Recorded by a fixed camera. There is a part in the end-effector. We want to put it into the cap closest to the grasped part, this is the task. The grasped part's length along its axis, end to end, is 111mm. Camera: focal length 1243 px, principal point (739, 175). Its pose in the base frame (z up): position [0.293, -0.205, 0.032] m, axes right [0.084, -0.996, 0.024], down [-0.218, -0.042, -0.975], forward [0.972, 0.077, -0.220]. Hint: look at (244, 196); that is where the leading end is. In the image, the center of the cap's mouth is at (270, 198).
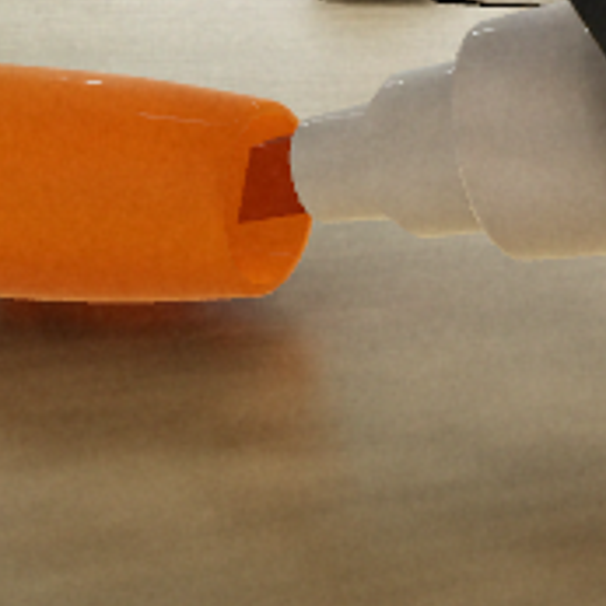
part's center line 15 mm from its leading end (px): (446, 165)
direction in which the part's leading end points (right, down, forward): [-0.97, 0.14, 0.19]
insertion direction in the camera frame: [-0.99, -0.06, 0.15]
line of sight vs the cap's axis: 61 deg
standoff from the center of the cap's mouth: 2.7 mm
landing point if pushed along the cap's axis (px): (208, 194)
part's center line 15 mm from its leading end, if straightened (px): (452, 209)
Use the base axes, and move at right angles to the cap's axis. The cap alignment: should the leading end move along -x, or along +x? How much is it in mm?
8.0 mm +x
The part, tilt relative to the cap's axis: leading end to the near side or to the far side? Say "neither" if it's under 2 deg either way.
far side
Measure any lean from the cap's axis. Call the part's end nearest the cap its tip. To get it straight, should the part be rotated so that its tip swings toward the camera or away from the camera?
Toward the camera
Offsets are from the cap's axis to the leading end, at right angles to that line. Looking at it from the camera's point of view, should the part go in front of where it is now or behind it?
behind
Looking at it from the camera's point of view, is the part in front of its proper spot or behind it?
front
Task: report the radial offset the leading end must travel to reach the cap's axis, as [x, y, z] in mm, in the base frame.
[8.0, -0.6, -2.2]
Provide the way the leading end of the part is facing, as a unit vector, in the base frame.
[0.08, 0.98, -0.20]
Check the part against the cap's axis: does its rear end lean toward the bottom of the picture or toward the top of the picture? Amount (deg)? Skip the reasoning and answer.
11 deg up
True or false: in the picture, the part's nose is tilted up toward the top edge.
False
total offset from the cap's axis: 8.4 mm
